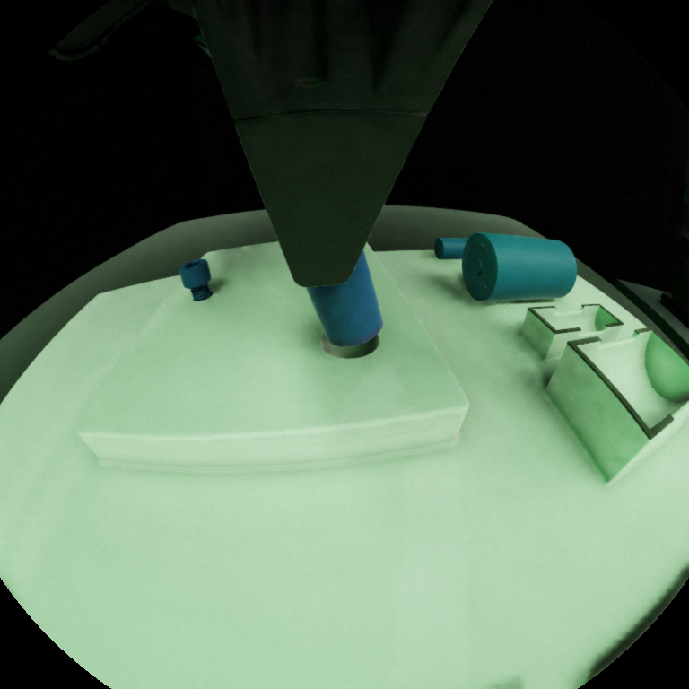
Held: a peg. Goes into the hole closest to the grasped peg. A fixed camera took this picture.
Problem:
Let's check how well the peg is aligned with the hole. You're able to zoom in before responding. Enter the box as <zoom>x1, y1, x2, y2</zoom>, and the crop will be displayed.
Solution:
<zoom>260, 270, 410, 420</zoom>
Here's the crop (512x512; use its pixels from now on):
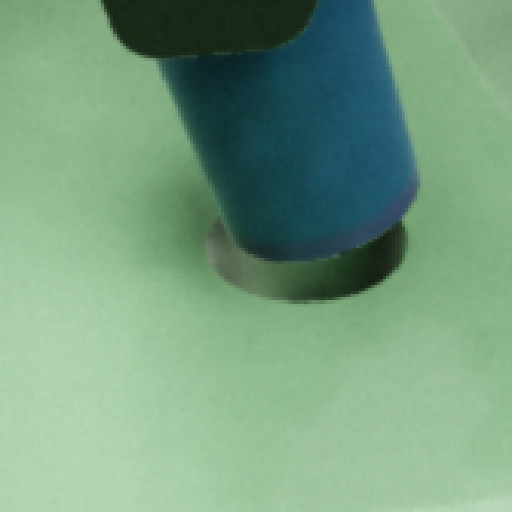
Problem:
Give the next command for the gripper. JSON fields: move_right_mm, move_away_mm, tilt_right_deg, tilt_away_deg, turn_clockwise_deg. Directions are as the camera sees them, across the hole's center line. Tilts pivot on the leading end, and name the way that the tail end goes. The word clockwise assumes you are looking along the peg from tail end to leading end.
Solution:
{"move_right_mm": -1.4, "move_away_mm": 2.1, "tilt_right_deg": 14, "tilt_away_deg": 2, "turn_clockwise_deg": 0}
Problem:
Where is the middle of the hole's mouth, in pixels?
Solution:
(306, 238)
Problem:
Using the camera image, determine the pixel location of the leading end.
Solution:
(323, 200)
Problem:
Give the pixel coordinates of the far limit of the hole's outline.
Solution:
(306, 184)
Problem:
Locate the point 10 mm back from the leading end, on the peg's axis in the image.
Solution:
(287, 94)
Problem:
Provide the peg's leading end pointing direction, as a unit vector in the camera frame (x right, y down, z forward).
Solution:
[0.28, 0.75, 0.60]
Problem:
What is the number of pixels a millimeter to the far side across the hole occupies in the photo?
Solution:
6.8
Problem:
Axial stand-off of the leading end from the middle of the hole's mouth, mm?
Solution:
5 mm
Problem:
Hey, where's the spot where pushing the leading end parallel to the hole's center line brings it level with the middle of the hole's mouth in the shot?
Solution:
(324, 252)
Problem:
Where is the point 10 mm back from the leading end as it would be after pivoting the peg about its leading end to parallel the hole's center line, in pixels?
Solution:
(320, 87)
